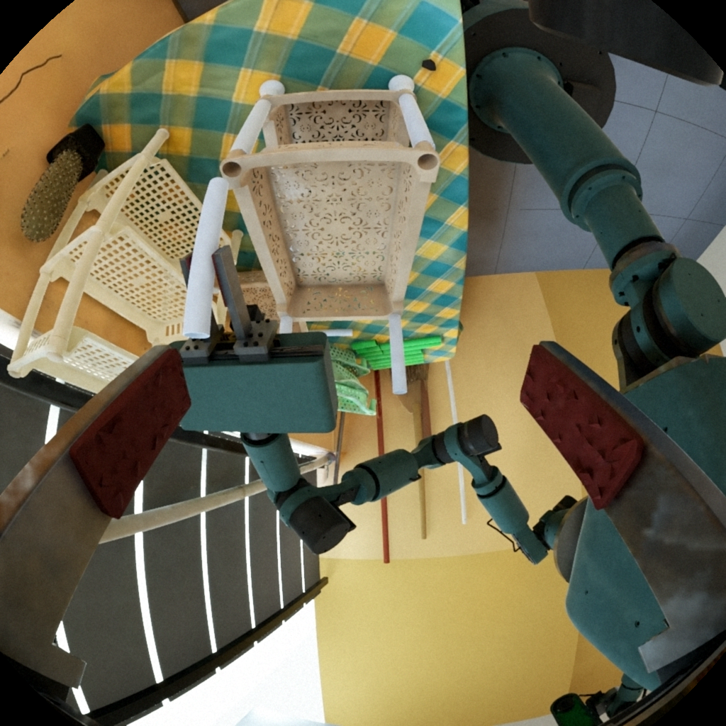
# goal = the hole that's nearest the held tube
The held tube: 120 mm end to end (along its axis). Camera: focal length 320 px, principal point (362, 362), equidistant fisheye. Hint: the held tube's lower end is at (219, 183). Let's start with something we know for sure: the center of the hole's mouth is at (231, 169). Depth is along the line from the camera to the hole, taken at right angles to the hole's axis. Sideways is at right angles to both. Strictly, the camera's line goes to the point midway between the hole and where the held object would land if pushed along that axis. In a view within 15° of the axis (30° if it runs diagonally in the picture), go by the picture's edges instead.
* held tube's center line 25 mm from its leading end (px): (213, 209)
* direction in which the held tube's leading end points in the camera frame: [-0.02, -0.99, 0.13]
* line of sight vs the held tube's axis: 52°
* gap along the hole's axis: 16.2 mm
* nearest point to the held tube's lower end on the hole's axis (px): (227, 181)
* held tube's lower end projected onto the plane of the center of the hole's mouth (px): (224, 171)

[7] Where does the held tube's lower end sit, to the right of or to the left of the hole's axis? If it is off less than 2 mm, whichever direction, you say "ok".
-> left

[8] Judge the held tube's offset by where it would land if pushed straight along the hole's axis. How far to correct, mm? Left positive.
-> -5.2 mm

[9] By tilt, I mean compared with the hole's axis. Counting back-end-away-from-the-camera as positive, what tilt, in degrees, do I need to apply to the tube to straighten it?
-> -12 degrees

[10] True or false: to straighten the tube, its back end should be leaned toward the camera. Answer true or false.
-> true

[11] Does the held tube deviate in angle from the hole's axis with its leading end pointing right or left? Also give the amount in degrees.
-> 8° left

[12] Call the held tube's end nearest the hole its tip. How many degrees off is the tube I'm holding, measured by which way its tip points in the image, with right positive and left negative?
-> -8°

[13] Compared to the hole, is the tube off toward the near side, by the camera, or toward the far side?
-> Toward the far side, 4.3 mm.
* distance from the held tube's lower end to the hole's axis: 6.7 mm
